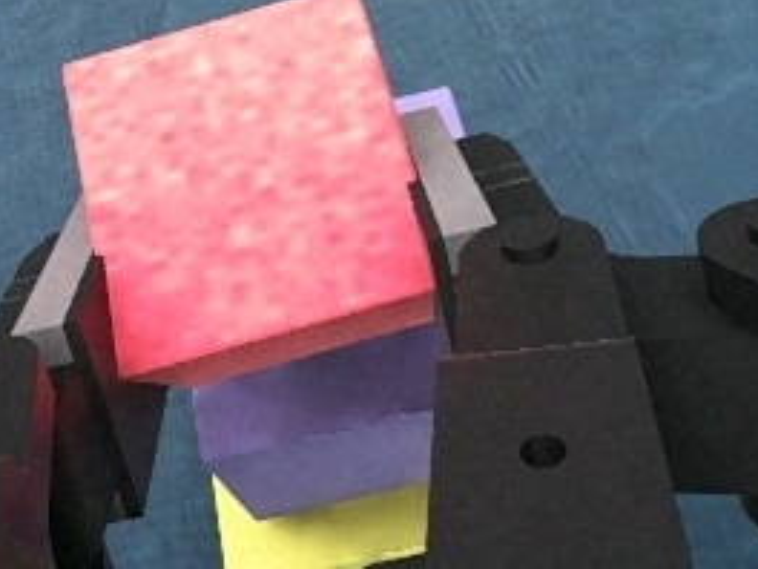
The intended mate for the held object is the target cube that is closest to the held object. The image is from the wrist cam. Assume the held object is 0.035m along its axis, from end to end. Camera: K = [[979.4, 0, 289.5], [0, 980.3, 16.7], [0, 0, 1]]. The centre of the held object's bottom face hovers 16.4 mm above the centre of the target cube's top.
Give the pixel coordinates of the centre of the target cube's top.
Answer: x=337, y=255
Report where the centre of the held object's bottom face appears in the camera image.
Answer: x=286, y=224
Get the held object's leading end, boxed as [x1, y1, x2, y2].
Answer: [142, 75, 446, 388]
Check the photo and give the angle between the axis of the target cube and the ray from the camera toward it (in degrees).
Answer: 23
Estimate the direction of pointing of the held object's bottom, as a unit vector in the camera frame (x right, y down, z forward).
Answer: [0.13, 0.37, 0.92]
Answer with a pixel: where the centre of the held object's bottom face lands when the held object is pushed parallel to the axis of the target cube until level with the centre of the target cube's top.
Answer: x=299, y=268
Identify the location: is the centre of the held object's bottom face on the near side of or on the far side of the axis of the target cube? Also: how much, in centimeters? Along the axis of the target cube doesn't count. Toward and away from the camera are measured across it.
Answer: 0.05 cm to the near side
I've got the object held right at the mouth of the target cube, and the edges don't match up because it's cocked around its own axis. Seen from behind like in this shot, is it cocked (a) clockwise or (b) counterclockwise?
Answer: b
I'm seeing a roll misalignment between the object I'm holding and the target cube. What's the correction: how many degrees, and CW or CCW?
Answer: 2° CW
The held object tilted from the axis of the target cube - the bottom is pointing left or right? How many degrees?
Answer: 4° right
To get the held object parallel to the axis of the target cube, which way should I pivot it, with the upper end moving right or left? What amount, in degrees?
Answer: 4° right
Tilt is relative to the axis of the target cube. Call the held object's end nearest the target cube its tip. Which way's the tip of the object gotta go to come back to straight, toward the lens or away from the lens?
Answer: Toward
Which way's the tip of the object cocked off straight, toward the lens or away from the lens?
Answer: Away
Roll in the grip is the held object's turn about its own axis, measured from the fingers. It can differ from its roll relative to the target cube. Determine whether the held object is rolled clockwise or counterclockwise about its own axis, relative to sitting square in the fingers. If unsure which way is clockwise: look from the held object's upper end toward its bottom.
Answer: counterclockwise
